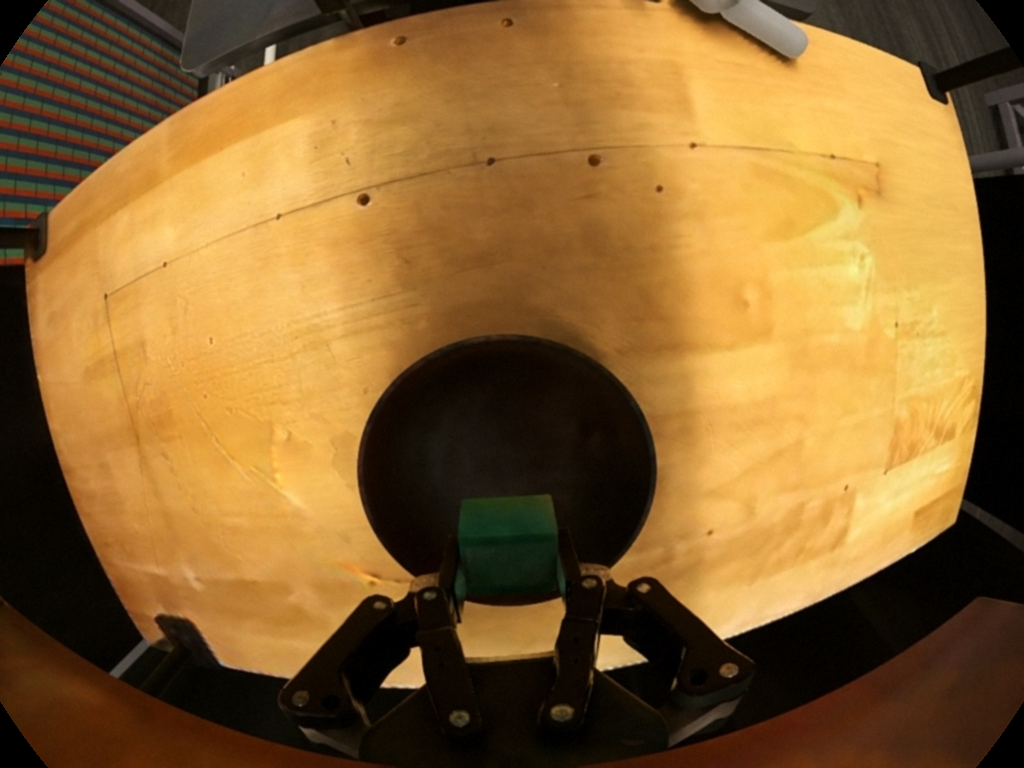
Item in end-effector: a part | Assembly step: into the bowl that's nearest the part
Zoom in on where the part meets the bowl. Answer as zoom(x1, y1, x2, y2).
zoom(250, 168, 850, 768)
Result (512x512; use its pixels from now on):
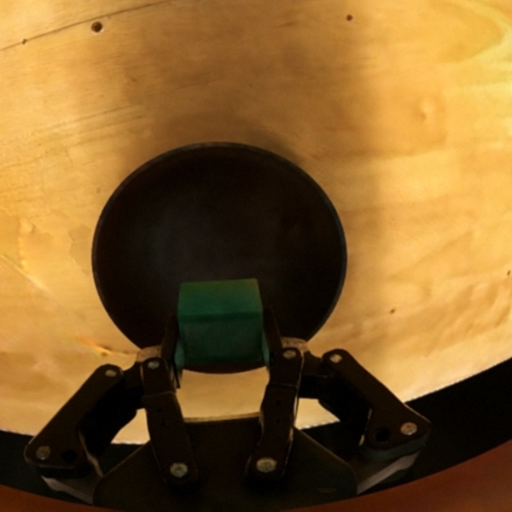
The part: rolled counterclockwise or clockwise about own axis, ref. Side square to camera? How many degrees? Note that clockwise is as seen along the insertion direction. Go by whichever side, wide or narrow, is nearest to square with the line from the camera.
counterclockwise, 0.8°
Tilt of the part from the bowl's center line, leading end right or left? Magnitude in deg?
left, 1.9°
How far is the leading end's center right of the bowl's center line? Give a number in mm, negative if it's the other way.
1
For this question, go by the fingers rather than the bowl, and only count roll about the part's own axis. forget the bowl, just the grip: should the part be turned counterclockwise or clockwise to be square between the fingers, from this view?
counterclockwise
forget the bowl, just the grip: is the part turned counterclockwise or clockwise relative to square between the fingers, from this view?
clockwise
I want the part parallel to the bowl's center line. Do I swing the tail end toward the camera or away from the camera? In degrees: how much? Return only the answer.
toward, 8.7°
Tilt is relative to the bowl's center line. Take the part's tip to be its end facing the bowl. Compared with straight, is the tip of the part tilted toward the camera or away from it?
The tip is tilted 8.7° toward the camera.
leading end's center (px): (220, 306)
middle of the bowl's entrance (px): (219, 276)
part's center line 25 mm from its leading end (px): (221, 338)
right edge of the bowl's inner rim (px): (342, 273)
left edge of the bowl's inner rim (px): (96, 271)
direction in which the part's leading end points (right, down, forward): [-0.04, -0.35, 0.94]
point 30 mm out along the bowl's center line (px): (218, 300)
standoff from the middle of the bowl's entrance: 36 mm
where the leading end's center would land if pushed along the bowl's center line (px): (220, 277)
